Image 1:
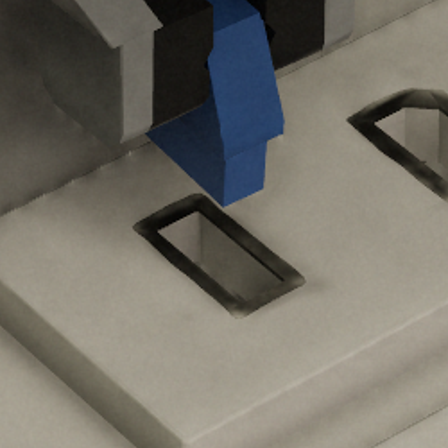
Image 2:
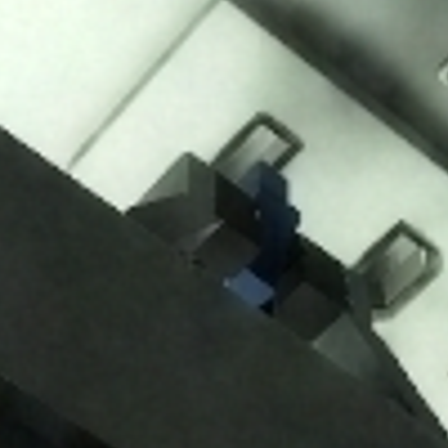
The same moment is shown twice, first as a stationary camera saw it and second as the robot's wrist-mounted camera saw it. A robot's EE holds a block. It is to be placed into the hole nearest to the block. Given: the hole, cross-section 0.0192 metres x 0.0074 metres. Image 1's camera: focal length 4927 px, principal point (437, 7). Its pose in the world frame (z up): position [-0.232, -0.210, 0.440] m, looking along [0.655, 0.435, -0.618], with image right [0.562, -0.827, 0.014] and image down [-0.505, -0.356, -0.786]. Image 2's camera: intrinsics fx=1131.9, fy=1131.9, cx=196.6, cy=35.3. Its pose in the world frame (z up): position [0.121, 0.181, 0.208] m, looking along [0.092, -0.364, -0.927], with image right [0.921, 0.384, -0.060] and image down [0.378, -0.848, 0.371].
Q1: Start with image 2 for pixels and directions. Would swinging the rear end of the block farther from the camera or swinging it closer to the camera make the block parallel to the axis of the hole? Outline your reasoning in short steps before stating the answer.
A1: If it were straight, the block would be seen about 30° from end-on
It's seen about 34° from end-on
Its rear end leans 34 - 30 = 4° farther from the camera, so its leading end points closer to the camera
=> Closer
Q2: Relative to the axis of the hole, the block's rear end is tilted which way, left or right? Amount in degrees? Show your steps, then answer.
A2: Leading end at (241, 201)
20 mm back along its center line: (236, 270)
If it were straight, that would be at (238, 263)
The difference has a component of 1.6 px left
At about 6.16 px/mm, that's 1.6 / 6.16 = 0.3 mm
Its rear end leans asin(0.3 / 20) = 1° that way, so its leading end points right
=> Left, 1 degree
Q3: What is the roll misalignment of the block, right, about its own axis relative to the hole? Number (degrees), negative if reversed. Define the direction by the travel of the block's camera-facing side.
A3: 1
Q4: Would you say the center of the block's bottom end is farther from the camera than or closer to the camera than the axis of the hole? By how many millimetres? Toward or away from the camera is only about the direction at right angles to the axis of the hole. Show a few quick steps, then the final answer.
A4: Image 2: leading end at (241, 201), hole at (243, 168)
Image 1: leading end at (201, 158), hole at (219, 254)
Let g be the gap along the axis, d the offset away from image 2's camera, and s the offset to the right in image 2
s ≈ -0.2 mm
In image 2 it looks 5.8 mm out along the axis: 0.48 g + 0.88 d = 5.8
In image 1 it looks 12.4 mm out along the axis: 0.75 g - 0.18 d + 0.63 s = 12.4
Solving: g = 16.2 mm, d = -2.2 mm
=> Closer, 2.2 mm
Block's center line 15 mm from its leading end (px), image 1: (206, 70)
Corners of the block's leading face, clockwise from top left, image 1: (139, 129), (180, 110), (264, 188), (222, 208)
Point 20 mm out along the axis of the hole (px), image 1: (217, 137)
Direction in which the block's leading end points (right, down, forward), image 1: [-0.07, 0.77, 0.64]
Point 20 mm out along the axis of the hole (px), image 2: (241, 223)
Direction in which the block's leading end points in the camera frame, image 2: [0.07, -0.43, 0.90]
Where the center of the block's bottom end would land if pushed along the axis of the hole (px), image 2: (243, 158)
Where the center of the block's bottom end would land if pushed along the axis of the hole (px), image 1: (203, 252)
